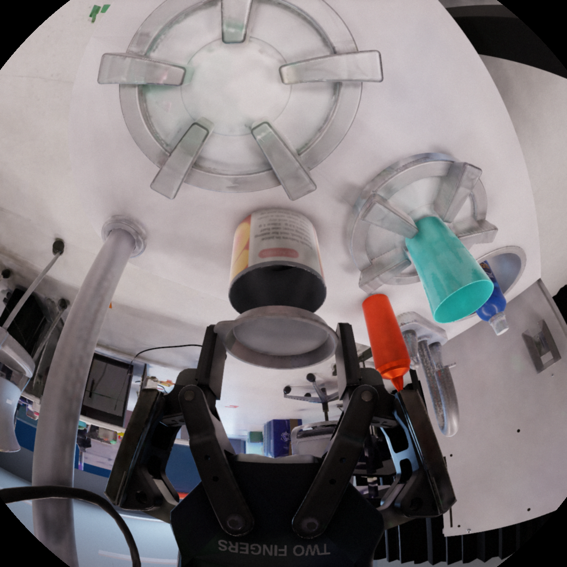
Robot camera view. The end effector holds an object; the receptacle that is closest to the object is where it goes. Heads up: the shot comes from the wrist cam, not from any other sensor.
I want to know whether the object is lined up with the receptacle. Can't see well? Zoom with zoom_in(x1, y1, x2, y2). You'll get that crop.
zoom_in(170, 180, 370, 380)
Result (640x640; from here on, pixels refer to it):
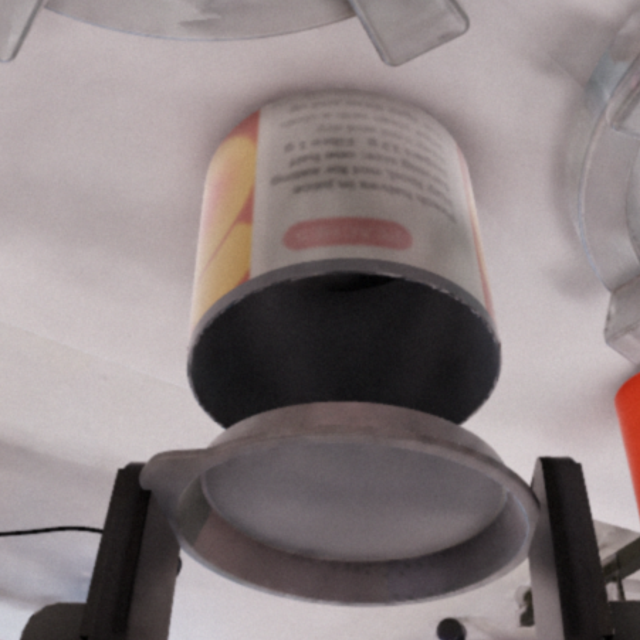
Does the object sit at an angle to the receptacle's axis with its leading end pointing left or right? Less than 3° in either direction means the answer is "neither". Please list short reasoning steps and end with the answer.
Leading end at [353, 492]
10 mm back along its center line: [350, 542]
If it were straight, that would be at [355, 543]
The difference has a component of 4.9 px left
At about 5.81 px/mm, that's 4.9 / 5.81 = 0.8 mm
Its back end leans asin(0.8 / 10) = 5° that way, so its leading end points right
=> right
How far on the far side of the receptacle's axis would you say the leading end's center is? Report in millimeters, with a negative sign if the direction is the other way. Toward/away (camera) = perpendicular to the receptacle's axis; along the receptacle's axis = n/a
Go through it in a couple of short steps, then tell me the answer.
Leading end at [353, 492], receptacle at [345, 380]
Gap along the axis ≈ 25.2 mm
Pushed straight in, it lands at [348, 379]
Its miss has a component of 0.4 px closer to the camera
Scale that way ≈ 2.99 px/mm
Offset = 0.4 / 2.99 = 0.1 mm
=> -0.1
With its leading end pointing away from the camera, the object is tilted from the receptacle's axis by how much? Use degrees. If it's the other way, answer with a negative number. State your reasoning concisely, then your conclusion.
If it were straight, the object would be seen about 62° from end-on
It's seen about 60° from end-on
Its back end leans 62 - 60 = 2° closer to the camera, so its leading end points farther from the camera
=> 2
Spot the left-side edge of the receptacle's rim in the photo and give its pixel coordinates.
[193, 386]
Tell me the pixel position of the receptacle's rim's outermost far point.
[349, 458]
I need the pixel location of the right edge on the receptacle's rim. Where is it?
[497, 373]
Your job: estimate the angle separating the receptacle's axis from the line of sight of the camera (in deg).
54°
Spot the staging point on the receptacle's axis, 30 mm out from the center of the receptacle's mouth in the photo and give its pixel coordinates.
[351, 517]
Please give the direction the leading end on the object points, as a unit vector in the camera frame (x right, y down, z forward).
[0.04, -0.75, 0.66]
